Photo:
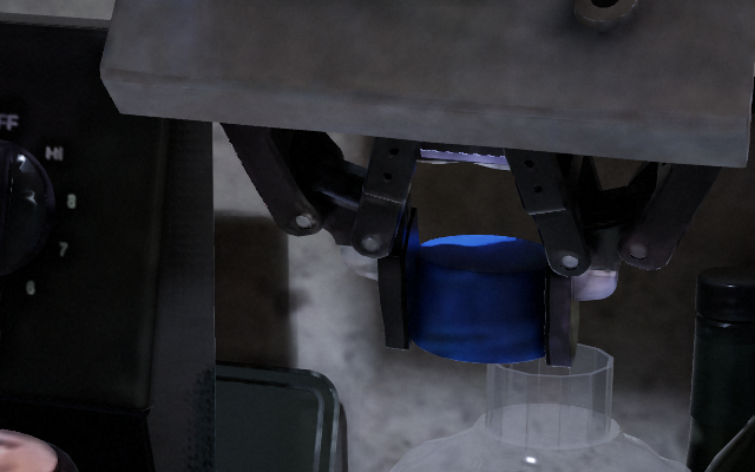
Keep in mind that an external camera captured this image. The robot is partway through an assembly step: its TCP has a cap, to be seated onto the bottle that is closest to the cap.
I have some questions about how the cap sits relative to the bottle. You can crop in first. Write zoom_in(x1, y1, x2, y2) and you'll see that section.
zoom_in(290, 42, 720, 472)
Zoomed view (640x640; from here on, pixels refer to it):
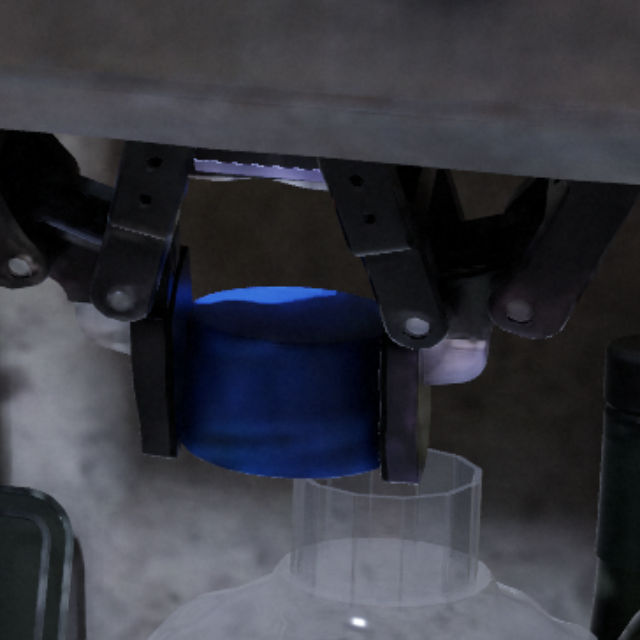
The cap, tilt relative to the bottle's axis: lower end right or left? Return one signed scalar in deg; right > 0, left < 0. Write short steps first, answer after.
Lower end at (290, 446)
20 mm back along its center line: (295, 345)
If it were straight, that would be at (293, 345)
The difference has a component of 1.8 px right
At about 5.3 px/mm, that's 1.8 / 5.3 = 0.3 mm
Its upper end leans asin(0.3 / 20) = 1° that way, so its lower end points left
=> -1
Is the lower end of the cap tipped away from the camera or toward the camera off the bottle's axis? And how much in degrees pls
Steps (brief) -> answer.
Lower end at (290, 446)
20 mm back along its center line: (295, 345)
If it were straight, that would be at (293, 345)
The difference has a component of 0.5 px toward the camera
At about 1.35 px/mm, that's 0.5 / 1.35 = 0.4 mm
Its upper end leans asin(0.4 / 20) = 1° that way, so its lower end points away from the camera
=> away, 1°
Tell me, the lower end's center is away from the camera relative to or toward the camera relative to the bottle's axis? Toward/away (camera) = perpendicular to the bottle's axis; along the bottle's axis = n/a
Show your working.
Lower end at (290, 446), bottle at (388, 470)
Gap along the axis ≈ 5.3 mm
Pushed straight on, it lands at (289, 473)
Its miss has a component of 6.8 px toward the camera
Scale that way ≈ 1.52 px/mm
Offset = 6.8 / 1.52 = 4.5 mm
=> toward
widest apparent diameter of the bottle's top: 188 px
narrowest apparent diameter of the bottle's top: 54 px
